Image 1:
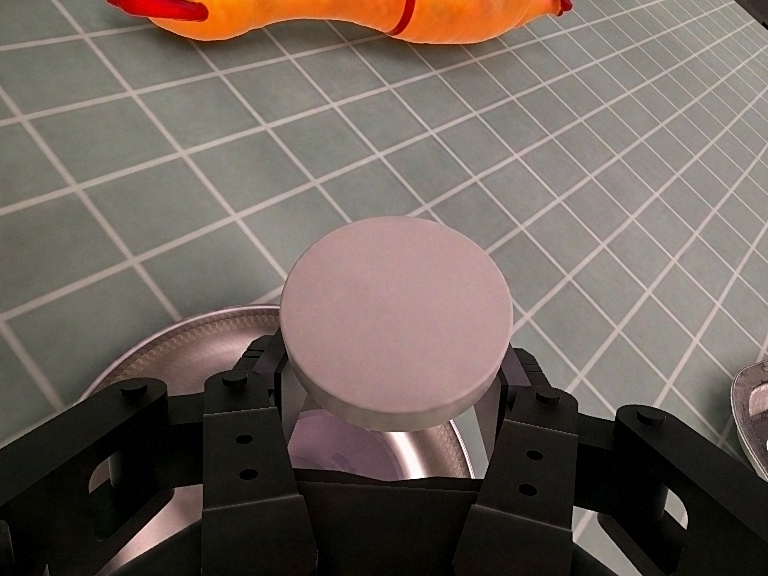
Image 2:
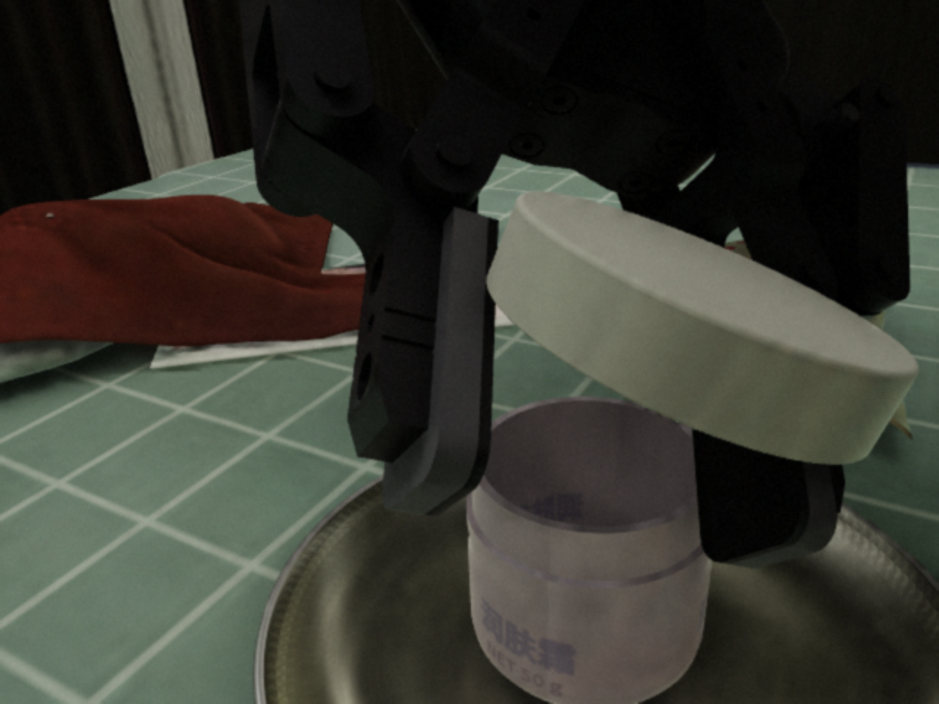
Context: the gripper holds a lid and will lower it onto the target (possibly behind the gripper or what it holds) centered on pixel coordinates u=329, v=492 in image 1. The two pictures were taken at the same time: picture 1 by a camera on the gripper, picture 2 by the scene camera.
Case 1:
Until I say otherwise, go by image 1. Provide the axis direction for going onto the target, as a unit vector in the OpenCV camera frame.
[-0.40, 0.51, 0.76]

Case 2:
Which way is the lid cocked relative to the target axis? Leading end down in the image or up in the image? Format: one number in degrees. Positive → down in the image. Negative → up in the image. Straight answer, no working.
1

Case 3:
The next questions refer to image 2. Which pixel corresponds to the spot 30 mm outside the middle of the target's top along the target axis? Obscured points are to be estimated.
(595, 307)

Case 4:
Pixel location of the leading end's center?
(672, 348)

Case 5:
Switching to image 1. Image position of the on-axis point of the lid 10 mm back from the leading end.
(396, 305)

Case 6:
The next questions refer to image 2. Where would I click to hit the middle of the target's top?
(590, 454)

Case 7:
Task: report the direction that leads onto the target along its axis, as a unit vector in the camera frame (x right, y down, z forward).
[0.04, 0.89, 0.45]

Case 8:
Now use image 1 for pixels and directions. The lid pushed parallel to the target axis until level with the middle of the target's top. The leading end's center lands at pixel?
(342, 384)

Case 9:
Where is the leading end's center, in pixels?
(395, 327)

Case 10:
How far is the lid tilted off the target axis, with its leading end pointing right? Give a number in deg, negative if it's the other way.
23

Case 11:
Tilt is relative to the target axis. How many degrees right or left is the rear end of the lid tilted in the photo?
23° left.

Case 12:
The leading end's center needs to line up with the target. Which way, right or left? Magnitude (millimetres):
2 mm left

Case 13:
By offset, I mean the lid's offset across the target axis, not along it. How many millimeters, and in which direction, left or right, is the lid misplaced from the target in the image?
2 mm, right

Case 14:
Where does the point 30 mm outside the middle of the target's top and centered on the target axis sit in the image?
(373, 461)

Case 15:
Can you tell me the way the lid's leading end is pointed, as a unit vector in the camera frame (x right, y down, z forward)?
[-0.01, 0.57, 0.82]

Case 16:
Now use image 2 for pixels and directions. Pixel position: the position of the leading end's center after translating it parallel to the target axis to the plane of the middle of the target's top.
(655, 564)

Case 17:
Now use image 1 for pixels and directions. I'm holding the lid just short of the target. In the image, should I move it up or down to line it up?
down

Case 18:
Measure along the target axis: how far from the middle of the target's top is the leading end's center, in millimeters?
37 mm

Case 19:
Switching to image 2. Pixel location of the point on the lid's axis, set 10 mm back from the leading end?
(706, 280)

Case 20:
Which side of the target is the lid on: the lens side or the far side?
the lens side

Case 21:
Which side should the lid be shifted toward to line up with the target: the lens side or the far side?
the far side

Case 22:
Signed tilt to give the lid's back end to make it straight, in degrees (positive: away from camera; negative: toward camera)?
-9°

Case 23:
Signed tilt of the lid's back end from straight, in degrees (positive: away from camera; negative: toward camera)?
+9°
